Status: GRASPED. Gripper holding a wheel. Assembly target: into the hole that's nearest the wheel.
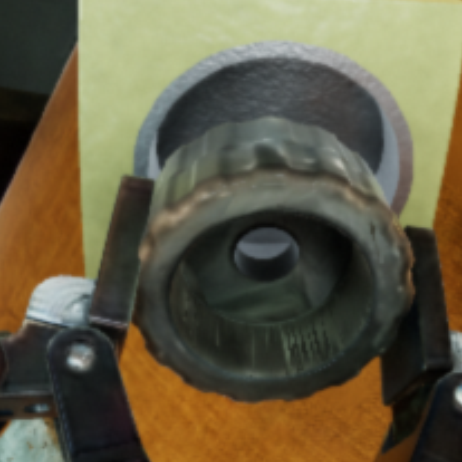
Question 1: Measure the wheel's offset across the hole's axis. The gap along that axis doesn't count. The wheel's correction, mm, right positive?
4.2 mm
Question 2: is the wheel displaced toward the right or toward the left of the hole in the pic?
toward the left
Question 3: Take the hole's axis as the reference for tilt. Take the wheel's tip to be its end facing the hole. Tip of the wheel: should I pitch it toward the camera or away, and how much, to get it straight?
Toward, 4°
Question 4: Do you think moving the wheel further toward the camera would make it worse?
No
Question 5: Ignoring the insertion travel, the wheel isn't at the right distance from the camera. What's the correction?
Bring it closer to the camera.
